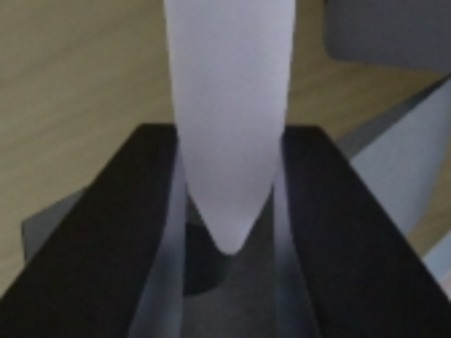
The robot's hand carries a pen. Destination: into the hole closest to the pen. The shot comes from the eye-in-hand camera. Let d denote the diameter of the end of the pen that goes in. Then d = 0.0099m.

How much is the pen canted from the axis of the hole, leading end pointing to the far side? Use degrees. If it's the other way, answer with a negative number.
+15
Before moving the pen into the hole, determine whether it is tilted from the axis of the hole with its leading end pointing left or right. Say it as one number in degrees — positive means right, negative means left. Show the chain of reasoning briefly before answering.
Leading end at (229, 242)
30 mm back along its center line: (230, 53)
If it were straight, that would be at (255, 3)
The difference has a component of 22.9 px left
At about 11.58 px/mm, that's 22.9 / 11.58 = 2.0 mm
Its tail end leans asin(2.0 / 30) = 4° that way, so its leading end points right
Answer: +4
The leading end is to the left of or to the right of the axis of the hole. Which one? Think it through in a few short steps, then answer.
Leading end at (229, 242), hole at (179, 257)
Gap along the axis ≈ 2.3 mm
Pushed straight in, it lands at (227, 256)
Its miss has a component of 48.2 px right
Scale that way ≈ 8.47 px/mm
Offset = 48.2 / 8.47 = 5.7 mm
Answer: right
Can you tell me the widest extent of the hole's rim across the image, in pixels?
104 px
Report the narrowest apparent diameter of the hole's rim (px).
74 px
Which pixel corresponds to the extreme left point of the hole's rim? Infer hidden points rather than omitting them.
(127, 253)
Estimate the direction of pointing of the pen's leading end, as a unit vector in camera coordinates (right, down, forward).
[0.02, 0.58, 0.81]
